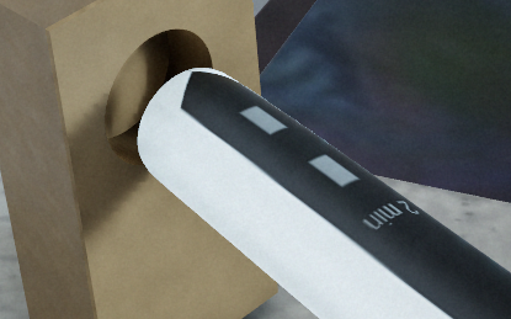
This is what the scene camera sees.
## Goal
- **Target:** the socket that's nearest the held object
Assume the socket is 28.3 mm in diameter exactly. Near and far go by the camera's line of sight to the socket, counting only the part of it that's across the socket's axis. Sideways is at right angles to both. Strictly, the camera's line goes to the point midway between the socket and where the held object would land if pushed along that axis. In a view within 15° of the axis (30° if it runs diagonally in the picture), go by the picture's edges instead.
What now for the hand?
Swing the held object's back end 5 deg toward the top of the picture, pivoting on its leading end. Move the held object 1.5 mm toward the top of the picture. Then guide it straight in.

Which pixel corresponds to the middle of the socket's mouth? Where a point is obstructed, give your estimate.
(160, 97)

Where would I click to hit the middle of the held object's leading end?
(181, 119)

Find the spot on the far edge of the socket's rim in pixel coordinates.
(200, 120)

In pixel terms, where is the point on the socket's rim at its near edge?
(117, 73)

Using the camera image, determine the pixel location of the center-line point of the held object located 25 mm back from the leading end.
(268, 182)

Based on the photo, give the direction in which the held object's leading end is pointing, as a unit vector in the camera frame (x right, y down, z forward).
[-0.64, -0.44, 0.63]

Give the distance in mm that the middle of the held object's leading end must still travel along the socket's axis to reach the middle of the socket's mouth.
6.9 mm

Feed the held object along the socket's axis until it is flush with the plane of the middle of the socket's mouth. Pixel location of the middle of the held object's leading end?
(157, 105)

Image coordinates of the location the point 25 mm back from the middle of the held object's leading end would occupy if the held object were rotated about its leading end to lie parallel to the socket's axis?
(274, 171)
